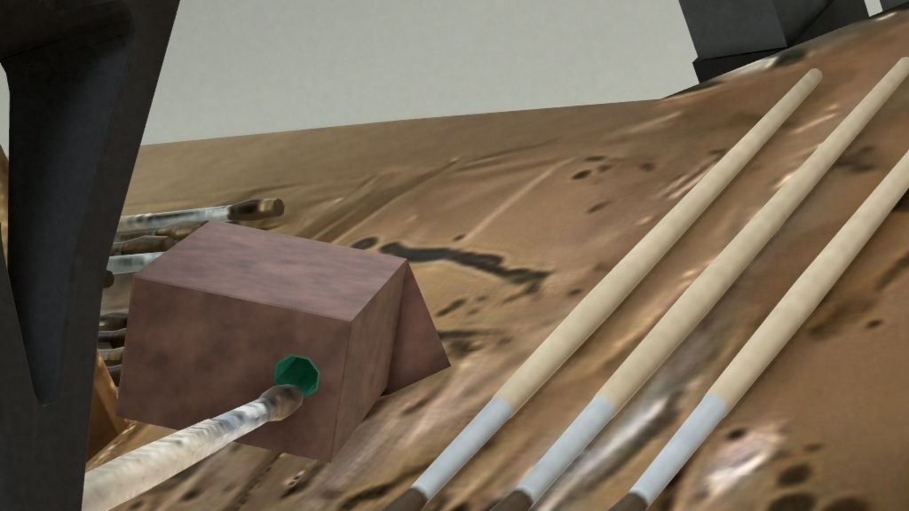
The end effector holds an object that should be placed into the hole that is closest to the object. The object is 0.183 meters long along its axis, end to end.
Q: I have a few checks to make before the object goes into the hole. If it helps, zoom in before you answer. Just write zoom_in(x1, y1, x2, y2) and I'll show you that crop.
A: zoom_in(200, 300, 370, 470)
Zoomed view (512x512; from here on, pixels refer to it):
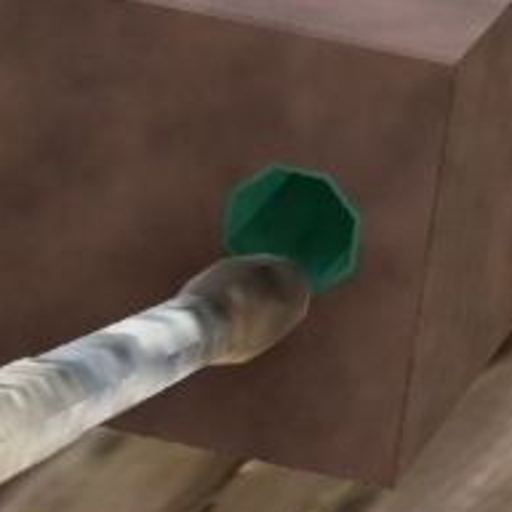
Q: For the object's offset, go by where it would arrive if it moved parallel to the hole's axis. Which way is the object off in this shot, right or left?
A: It's off to the right.
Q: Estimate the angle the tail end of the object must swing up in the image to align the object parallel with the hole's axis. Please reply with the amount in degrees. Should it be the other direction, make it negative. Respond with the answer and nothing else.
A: -9
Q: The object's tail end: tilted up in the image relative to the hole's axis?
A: yes
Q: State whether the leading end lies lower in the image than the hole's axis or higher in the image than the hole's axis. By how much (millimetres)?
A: lower, 0.5 mm
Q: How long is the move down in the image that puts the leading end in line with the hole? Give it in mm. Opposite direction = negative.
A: -0.5
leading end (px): (273, 291)
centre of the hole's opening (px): (291, 230)
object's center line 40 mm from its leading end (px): (62, 395)
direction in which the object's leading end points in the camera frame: [0.17, -0.06, 0.98]
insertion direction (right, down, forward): [0.17, -0.22, 0.96]
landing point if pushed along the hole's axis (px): (317, 241)
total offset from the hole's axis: 1.6 mm
